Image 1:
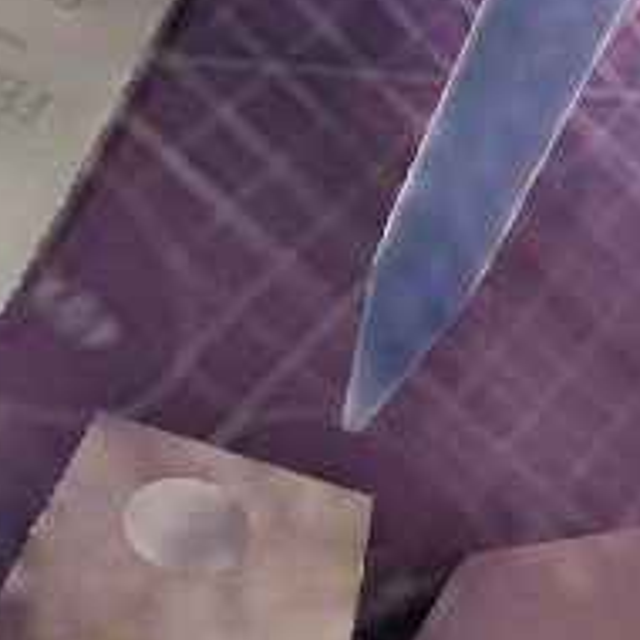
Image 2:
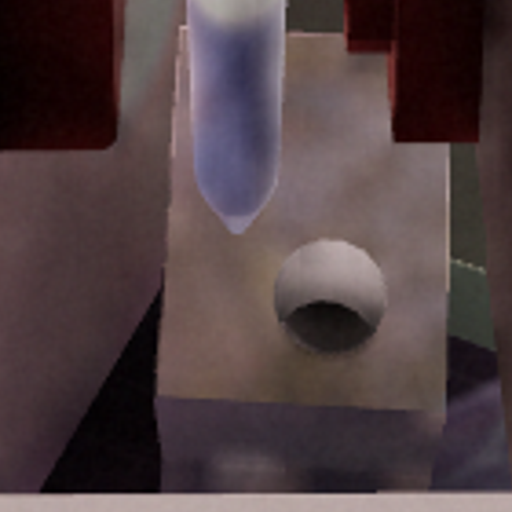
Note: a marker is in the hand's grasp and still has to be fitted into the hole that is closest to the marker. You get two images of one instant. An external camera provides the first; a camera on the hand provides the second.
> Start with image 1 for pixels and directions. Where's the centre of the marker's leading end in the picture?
(351, 425)
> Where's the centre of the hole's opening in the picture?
(189, 524)
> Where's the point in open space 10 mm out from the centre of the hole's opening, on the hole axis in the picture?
(220, 442)
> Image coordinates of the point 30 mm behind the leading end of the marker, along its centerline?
(524, 65)
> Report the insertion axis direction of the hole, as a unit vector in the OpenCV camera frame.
[-0.45, 0.71, 0.55]
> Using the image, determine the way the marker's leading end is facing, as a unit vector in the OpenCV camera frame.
[-0.44, 0.70, 0.56]
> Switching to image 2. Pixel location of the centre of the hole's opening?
(329, 296)
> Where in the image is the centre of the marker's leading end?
(237, 224)
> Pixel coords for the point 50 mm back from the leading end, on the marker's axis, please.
(236, 14)
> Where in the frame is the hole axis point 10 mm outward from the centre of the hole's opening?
(332, 266)
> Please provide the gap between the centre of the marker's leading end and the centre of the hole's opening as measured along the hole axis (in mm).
17 mm
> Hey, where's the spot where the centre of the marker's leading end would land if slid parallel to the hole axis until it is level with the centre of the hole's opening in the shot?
(238, 277)
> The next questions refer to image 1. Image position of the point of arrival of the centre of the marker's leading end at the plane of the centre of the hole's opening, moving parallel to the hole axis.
(284, 563)
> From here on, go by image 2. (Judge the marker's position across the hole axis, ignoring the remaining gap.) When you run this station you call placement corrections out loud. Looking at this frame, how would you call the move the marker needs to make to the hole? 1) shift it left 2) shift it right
2
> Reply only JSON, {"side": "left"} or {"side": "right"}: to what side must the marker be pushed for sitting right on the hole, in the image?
{"side": "right"}
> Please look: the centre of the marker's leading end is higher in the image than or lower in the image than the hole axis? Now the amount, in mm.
Higher, 2 mm
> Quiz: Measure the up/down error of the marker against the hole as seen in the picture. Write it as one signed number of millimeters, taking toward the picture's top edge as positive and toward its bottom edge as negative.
+2 mm
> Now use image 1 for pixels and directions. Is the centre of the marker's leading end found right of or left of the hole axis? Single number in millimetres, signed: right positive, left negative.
8
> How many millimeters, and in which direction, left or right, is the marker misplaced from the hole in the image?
8 mm, right
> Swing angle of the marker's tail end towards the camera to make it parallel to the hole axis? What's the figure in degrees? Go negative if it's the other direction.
-1
